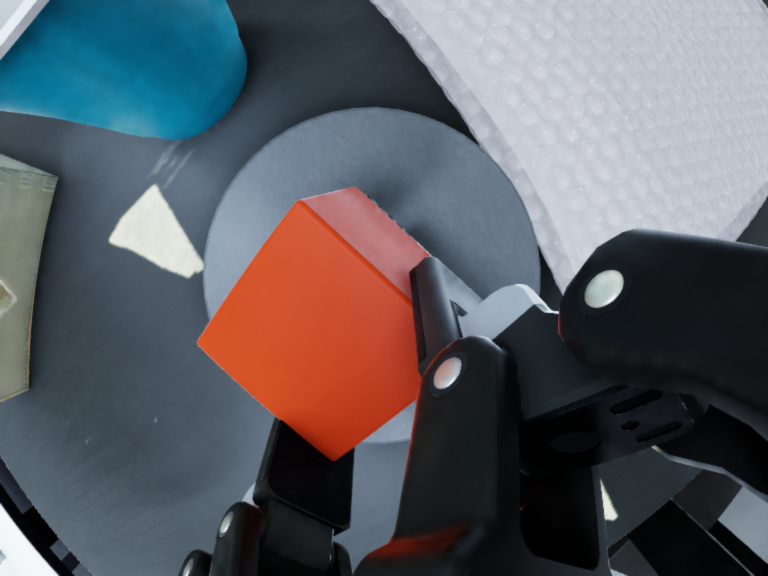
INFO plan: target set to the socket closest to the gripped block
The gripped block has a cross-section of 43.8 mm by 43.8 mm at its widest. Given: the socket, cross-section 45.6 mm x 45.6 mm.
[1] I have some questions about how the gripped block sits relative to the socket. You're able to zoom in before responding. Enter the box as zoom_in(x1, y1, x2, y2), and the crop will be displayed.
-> zoom_in(180, 140, 480, 440)
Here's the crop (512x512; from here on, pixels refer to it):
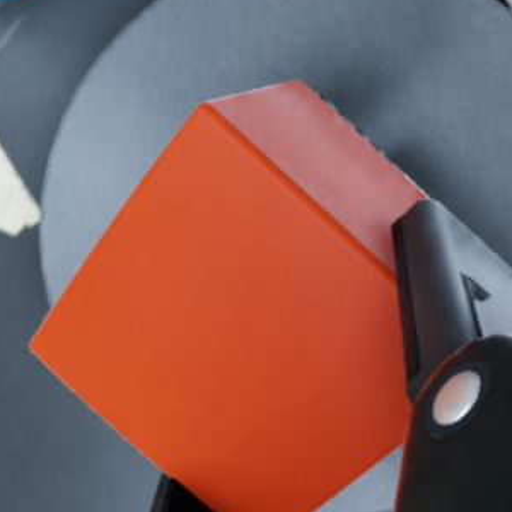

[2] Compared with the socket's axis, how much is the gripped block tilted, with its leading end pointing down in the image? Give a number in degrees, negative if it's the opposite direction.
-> -12.1

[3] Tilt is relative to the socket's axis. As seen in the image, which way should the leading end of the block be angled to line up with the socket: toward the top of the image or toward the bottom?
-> bottom

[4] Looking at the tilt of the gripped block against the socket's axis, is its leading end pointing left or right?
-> right

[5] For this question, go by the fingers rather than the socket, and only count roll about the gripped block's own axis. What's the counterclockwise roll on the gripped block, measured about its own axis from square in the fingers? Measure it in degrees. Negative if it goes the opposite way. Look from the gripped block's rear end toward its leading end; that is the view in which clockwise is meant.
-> 1.3
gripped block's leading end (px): [311, 251]
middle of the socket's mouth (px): [321, 241]
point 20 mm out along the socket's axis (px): [315, 251]
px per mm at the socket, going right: 4.7

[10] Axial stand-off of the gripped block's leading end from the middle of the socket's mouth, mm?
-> Can't tell exactly from nearly end-on: probably 15 to 30 mm. A side view would settle it.
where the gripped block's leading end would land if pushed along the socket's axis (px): [317, 240]
